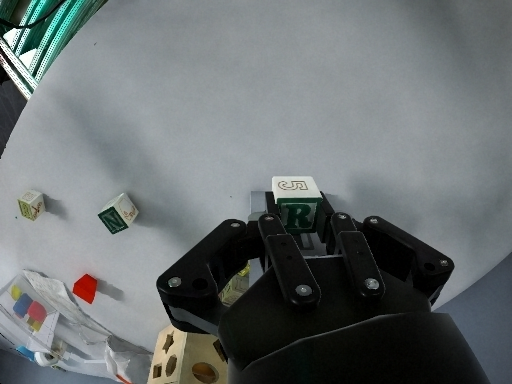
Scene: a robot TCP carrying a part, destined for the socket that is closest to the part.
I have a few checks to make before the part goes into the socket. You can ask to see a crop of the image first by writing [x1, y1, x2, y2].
[240, 170, 340, 270]
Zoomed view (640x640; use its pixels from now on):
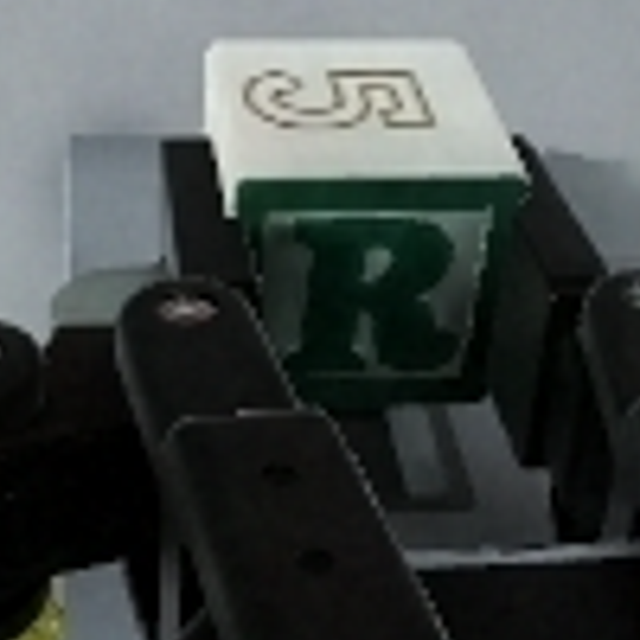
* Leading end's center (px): (335, 328)
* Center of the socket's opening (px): (300, 411)
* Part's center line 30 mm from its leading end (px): (358, 103)
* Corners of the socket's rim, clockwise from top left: (164, 335), (402, 336), (450, 494), (178, 498)
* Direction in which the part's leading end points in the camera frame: [0.00, 0.87, 0.50]
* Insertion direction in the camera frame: [-0.03, 0.88, 0.48]
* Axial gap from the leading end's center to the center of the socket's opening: 11.6 mm
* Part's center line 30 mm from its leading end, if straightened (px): (365, 100)
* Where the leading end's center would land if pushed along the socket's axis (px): (324, 405)
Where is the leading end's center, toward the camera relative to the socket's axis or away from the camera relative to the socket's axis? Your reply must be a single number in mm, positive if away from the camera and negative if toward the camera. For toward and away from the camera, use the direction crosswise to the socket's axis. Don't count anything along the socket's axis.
+1.7
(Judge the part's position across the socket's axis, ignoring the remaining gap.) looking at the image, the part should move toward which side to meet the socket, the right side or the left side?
the left side
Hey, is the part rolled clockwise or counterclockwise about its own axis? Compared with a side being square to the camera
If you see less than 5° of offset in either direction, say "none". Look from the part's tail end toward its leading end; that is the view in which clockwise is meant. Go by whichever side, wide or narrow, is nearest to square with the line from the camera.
Counterclockwise
